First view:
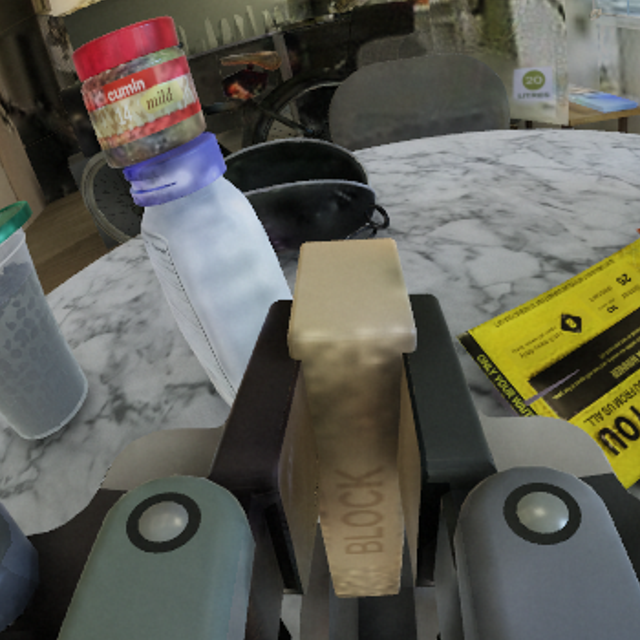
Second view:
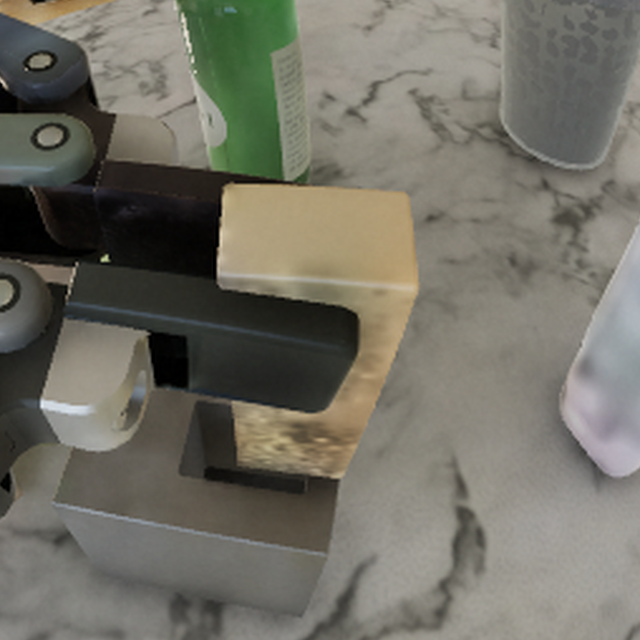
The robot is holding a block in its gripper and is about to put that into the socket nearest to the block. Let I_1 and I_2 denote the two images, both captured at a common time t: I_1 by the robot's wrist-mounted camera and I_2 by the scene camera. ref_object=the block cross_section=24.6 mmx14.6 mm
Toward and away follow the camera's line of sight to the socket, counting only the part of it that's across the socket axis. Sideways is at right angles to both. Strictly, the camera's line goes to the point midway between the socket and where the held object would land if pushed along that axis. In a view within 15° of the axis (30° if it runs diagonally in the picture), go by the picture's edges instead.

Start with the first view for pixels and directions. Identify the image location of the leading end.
(365, 551)
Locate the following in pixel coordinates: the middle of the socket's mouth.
(371, 596)
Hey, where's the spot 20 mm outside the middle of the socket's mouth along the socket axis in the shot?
(354, 565)
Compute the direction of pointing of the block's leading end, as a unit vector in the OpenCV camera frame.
[0.03, 0.81, 0.59]
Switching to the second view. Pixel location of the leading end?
(293, 442)
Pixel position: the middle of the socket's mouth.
(248, 445)
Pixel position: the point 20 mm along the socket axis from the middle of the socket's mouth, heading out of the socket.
(246, 399)
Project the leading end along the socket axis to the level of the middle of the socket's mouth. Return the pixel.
(293, 449)
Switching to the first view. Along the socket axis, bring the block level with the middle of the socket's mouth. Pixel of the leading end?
(367, 557)
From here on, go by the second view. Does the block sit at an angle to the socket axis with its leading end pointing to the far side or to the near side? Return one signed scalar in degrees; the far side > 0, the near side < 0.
+9
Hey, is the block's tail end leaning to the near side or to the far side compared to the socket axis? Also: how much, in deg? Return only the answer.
9 degrees to the near side
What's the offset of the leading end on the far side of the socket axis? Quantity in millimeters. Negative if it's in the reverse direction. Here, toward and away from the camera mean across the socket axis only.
-0.7
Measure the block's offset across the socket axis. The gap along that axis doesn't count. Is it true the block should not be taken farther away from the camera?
No
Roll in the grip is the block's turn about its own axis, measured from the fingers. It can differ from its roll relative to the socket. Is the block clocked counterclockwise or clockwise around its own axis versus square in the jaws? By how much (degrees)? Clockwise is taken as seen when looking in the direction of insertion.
2 degrees counterclockwise
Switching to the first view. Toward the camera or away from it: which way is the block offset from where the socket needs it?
Away
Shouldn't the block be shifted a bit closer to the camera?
Yes
